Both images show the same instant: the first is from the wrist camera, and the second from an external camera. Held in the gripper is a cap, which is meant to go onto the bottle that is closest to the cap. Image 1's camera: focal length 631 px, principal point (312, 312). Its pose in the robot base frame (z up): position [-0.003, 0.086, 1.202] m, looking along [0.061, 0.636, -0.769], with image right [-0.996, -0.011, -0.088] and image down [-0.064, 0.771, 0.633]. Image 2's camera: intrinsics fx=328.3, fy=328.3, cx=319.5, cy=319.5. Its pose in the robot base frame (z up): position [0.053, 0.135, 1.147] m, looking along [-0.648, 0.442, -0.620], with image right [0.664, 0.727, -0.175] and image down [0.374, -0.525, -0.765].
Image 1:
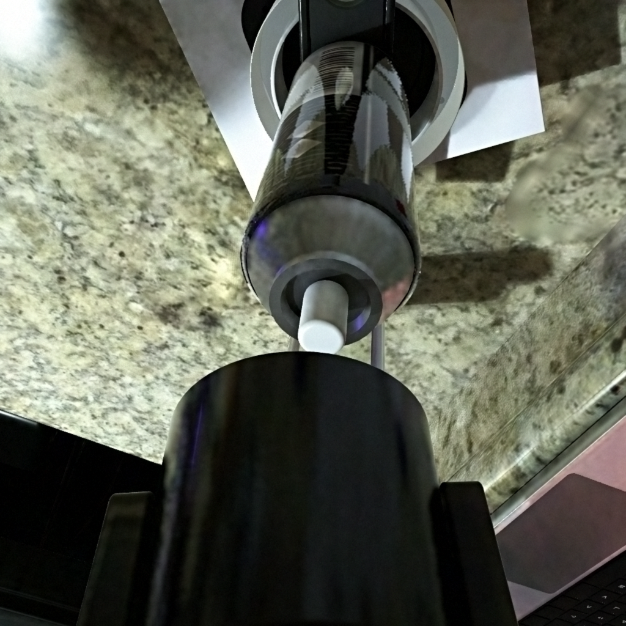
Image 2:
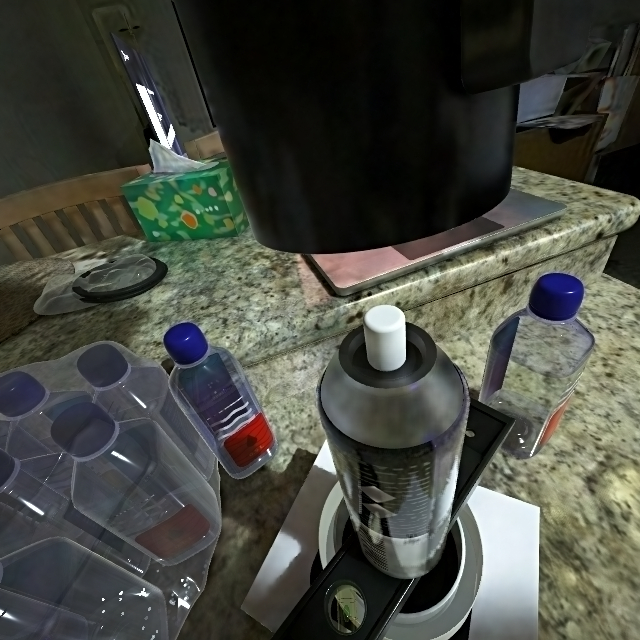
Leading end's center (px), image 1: (299, 442)
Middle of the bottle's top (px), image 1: (321, 340)
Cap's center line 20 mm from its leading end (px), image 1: (298, 534)
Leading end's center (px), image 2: (370, 201)
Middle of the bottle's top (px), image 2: (383, 315)
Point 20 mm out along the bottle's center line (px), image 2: (379, 253)
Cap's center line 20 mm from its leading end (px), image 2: (355, 88)
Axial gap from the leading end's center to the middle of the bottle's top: 0.0345 m
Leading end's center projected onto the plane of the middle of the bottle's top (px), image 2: (380, 324)
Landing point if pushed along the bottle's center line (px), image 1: (314, 329)

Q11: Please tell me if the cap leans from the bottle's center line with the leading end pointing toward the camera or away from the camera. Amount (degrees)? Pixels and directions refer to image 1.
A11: 1° toward

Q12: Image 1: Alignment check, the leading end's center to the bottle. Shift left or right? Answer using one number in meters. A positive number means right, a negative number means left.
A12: 0.0019

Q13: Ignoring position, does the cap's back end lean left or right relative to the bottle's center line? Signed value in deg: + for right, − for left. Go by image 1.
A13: 5

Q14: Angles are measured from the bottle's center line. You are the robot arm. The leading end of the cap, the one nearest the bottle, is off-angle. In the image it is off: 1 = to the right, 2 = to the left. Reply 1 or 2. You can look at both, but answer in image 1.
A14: 2

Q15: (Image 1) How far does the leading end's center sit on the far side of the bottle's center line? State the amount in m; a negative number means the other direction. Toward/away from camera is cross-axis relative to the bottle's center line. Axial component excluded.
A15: -0.0033

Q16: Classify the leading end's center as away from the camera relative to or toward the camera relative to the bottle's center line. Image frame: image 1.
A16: Toward

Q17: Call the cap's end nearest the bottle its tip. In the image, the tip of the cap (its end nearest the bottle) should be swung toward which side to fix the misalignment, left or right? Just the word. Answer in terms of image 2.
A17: left

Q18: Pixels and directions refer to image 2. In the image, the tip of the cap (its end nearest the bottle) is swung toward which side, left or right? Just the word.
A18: right
